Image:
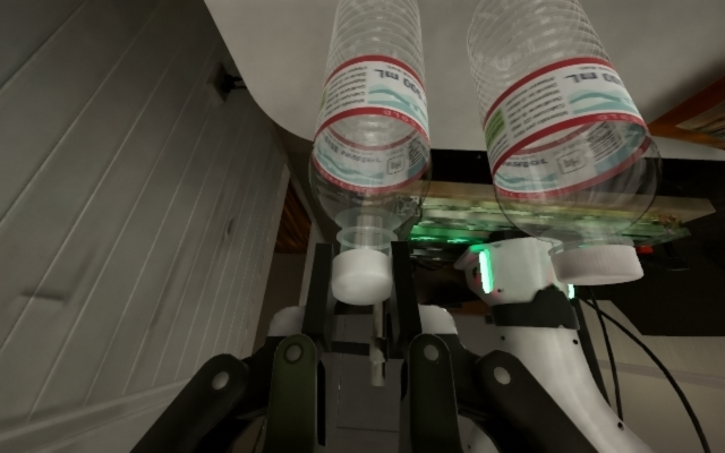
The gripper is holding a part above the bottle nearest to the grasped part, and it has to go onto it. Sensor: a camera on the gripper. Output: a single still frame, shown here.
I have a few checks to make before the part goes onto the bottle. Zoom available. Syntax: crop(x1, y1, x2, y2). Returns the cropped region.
crop(300, 180, 430, 310)
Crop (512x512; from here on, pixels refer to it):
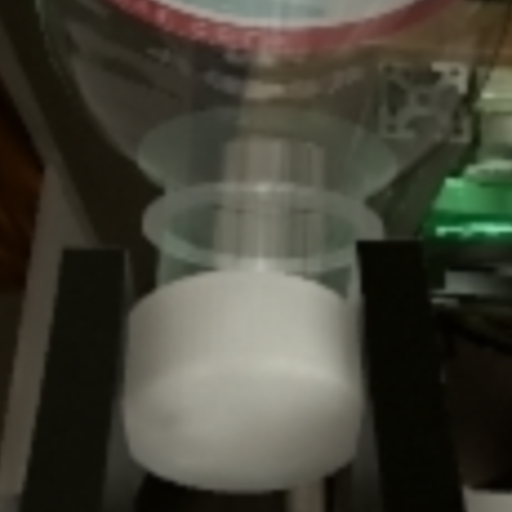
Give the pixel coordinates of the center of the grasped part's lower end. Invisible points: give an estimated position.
(243, 346)
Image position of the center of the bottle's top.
(262, 239)
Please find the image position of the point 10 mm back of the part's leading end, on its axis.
(243, 426)
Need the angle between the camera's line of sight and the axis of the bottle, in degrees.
70.3
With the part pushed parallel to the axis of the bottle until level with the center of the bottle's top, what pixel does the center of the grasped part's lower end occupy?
(249, 238)
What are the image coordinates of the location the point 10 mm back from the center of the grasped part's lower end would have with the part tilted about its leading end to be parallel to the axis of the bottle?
(237, 437)
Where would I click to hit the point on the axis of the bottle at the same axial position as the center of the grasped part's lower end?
(256, 347)
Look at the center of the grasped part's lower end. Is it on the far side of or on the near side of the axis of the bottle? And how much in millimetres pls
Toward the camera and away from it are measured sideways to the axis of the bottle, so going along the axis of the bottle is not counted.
0.1 mm to the near side
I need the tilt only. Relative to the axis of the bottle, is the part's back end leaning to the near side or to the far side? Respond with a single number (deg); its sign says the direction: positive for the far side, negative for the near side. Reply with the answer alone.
-21.0
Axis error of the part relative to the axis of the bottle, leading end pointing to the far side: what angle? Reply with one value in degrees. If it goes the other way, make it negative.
21.0
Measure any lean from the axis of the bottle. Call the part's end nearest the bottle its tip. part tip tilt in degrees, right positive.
-3.1
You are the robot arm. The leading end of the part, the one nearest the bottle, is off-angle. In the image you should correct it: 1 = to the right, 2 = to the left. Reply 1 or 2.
1
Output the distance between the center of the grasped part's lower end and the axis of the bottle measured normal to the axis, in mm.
1.6
